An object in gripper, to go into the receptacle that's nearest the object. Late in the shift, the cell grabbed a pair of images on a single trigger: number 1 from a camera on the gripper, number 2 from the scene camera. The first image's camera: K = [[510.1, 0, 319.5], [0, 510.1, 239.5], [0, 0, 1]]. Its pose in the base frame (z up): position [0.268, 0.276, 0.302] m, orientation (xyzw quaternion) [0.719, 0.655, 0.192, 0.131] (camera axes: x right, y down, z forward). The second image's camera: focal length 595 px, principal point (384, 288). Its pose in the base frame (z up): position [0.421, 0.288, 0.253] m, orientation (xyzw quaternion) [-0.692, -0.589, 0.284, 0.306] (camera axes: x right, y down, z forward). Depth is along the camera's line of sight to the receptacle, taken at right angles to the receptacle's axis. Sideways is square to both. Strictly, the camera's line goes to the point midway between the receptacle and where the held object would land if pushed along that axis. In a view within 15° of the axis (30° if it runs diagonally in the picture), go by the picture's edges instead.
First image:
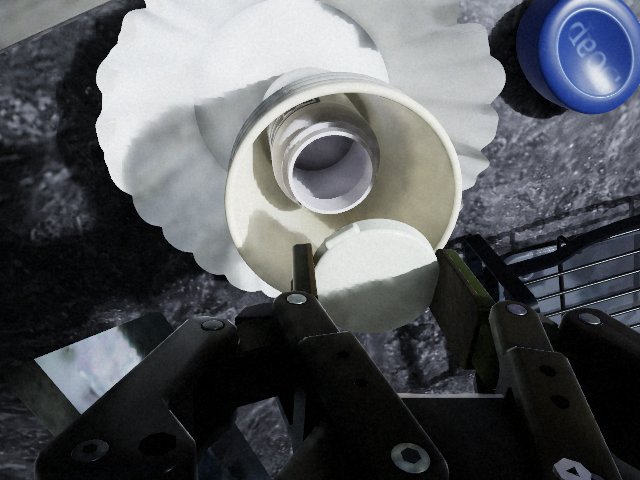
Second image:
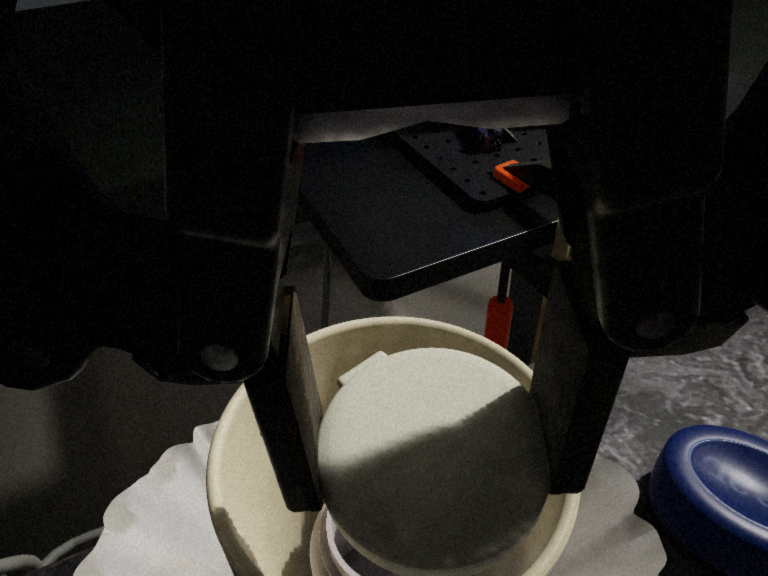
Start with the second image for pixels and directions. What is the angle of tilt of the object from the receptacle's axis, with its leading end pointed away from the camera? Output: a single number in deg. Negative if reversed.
7

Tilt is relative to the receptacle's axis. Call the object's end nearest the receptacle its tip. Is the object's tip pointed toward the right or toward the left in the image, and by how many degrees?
Toward the right, 2°

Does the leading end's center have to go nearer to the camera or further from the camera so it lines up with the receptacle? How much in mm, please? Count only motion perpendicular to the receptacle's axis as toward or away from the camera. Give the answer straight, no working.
further, 16.7 mm

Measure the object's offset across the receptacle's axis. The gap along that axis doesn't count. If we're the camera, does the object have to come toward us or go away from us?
away from us
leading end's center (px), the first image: (372, 272)
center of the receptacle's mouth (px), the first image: (346, 206)
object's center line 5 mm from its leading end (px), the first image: (374, 281)
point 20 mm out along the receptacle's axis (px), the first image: (356, 229)
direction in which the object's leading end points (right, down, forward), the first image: [-0.06, -0.55, 0.83]
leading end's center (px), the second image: (432, 460)
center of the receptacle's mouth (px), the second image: (392, 441)
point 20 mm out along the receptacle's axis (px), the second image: (390, 385)
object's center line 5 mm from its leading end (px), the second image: (432, 448)
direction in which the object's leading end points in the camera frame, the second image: [0.07, 0.67, 0.74]
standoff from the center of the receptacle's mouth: 17.8 mm
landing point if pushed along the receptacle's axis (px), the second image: (430, 508)
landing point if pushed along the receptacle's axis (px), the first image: (363, 248)
